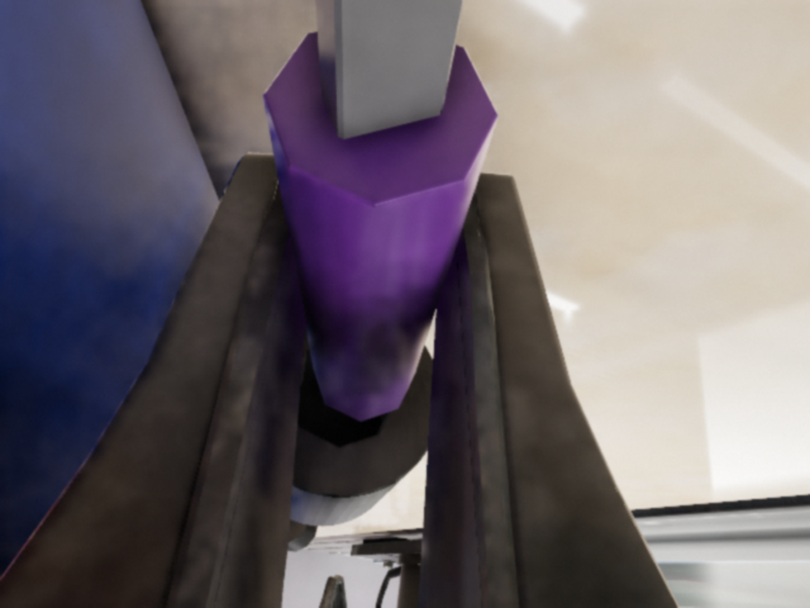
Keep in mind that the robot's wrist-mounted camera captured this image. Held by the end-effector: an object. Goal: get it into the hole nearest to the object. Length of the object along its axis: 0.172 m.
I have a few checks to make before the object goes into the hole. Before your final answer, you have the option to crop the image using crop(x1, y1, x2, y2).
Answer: crop(160, 170, 500, 510)
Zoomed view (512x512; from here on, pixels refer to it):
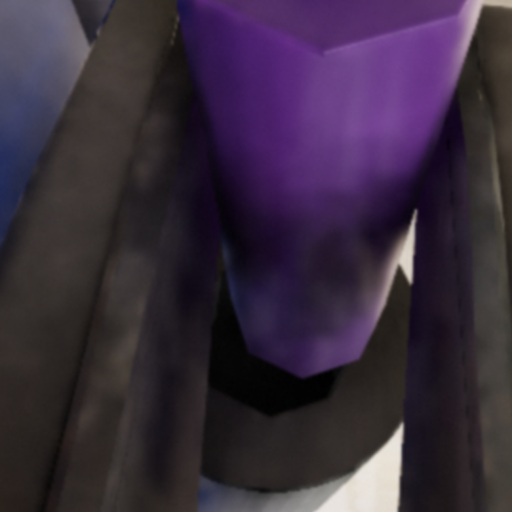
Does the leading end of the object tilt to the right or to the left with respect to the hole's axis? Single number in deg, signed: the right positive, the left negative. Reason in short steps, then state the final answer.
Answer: Leading end at (307, 303)
50 mm back along its center line: (326, 27)
If it were straight, that would be at (426, 4)
The difference has a component of 85.1 px to the left
At about 19.09 px/mm, that's 85.1 / 19.09 = 4.5 mm
Its rear end leans asin(4.5 / 50) = 5° that way, so its leading end points to the right
Answer: 5
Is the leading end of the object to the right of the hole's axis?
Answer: Yes
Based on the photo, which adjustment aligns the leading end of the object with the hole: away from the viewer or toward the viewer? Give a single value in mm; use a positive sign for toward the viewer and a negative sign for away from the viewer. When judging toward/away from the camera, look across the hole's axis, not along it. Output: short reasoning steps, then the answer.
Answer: Leading end at (307, 303), hole at (276, 332)
Gap along the axis ≈ 4.3 mm
Pushed straight in, it lands at (302, 316)
Its miss has a component of 23.9 px away from the viewer
Scale that way ≈ 9.37 px/mm
Offset = 23.9 / 9.37 = 2.6 mm
Answer: 2.6
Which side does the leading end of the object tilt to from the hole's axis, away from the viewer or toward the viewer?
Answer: Away
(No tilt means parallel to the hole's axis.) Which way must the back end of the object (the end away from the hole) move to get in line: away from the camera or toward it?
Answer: Away from the camera
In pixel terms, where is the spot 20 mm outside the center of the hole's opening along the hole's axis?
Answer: (299, 262)
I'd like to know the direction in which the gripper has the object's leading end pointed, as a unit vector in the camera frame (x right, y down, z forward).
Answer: [-0.08, 0.38, 0.92]
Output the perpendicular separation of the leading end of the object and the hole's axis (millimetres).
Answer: 3.2
